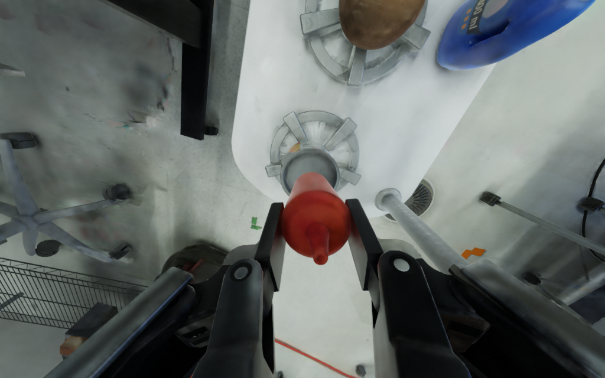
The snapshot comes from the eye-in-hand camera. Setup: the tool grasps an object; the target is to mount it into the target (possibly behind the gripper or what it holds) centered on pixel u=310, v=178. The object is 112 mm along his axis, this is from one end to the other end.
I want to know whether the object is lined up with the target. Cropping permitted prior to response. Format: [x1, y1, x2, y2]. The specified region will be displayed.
[170, 98, 450, 378]
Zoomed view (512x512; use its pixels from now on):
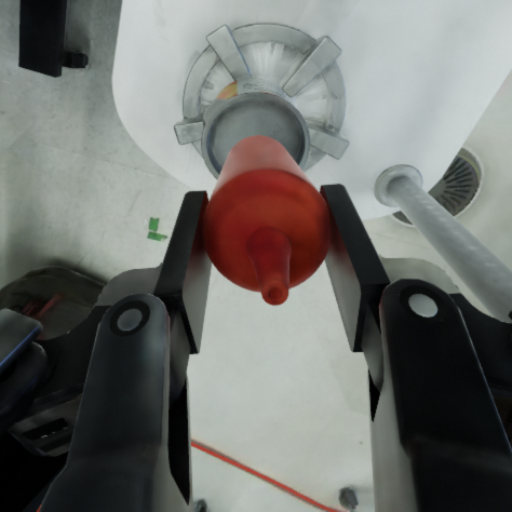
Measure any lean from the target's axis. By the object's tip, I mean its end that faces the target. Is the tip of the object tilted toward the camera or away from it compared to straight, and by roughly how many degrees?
Away from the camera, 13.3°
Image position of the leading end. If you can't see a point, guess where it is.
(258, 167)
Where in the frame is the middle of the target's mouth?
(255, 146)
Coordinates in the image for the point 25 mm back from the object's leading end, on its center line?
(259, 179)
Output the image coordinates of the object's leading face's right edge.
(290, 164)
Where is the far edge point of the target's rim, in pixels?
(259, 189)
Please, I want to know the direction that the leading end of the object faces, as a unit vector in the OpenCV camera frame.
[0.02, -0.20, 0.98]
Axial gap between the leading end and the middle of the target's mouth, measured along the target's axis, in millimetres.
30 mm
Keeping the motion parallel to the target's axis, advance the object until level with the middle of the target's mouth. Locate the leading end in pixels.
(256, 146)
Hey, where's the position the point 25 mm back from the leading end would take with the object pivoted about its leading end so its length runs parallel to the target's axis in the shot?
(260, 191)
